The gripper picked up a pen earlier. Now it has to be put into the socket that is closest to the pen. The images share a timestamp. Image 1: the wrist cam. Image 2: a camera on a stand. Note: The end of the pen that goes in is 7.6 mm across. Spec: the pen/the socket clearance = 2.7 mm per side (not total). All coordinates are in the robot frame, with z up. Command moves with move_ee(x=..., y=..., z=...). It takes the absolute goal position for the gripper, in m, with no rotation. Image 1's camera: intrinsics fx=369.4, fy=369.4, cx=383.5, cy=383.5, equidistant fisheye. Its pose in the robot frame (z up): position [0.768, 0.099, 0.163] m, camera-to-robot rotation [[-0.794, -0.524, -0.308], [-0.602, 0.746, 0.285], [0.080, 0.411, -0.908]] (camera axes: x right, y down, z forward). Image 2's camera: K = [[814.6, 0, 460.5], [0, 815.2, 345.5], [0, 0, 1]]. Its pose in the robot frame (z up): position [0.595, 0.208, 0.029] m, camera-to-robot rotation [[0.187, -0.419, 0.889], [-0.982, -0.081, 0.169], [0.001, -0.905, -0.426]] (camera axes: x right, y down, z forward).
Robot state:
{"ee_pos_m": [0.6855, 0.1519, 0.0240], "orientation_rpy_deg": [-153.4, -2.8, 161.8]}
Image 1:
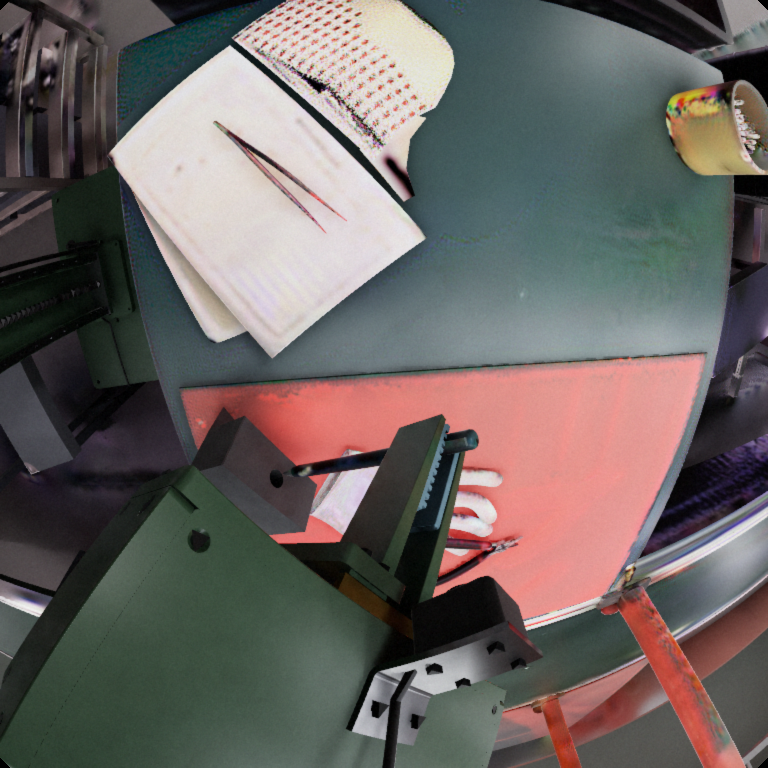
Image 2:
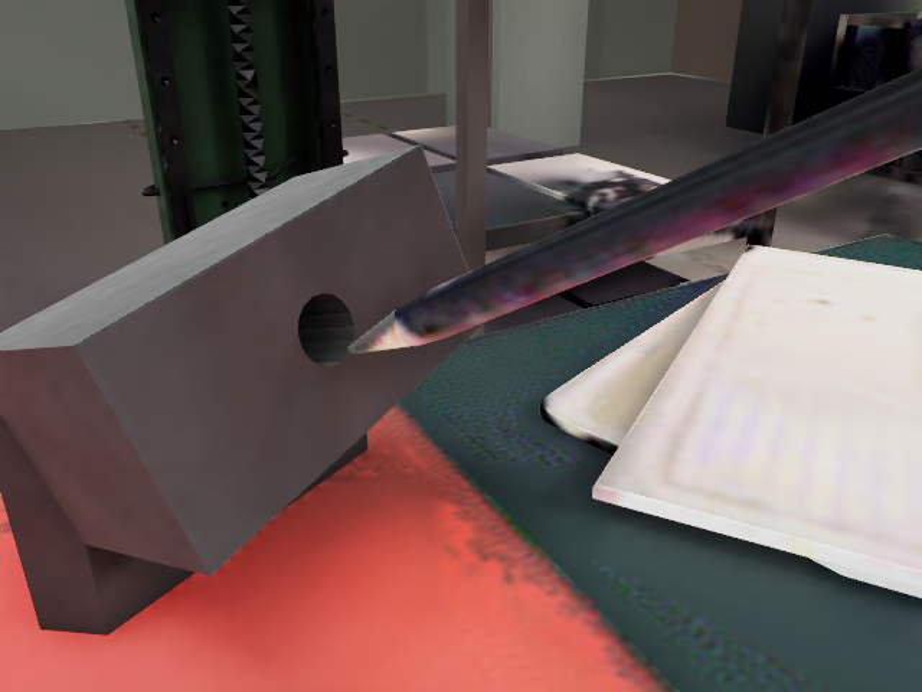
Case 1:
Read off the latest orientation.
[-153.4, -2.8, 161.8]
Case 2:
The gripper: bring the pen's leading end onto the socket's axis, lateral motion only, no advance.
move_ee(x=0.6861, y=0.1529, z=0.0277)
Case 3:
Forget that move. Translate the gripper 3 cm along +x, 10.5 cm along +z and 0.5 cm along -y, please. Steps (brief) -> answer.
Now at [0.6855, 0.1519, 0.0240]
Move by [0.0300, -0.0050, 0.1050]
x: 0.6855 + 0.0300 = 0.7155
y: 0.1519 - 0.0050 = 0.1469
z: 0.0240 + 0.1050 = 0.1290
So: move_ee(x=0.7155, y=0.1469, z=0.1290)
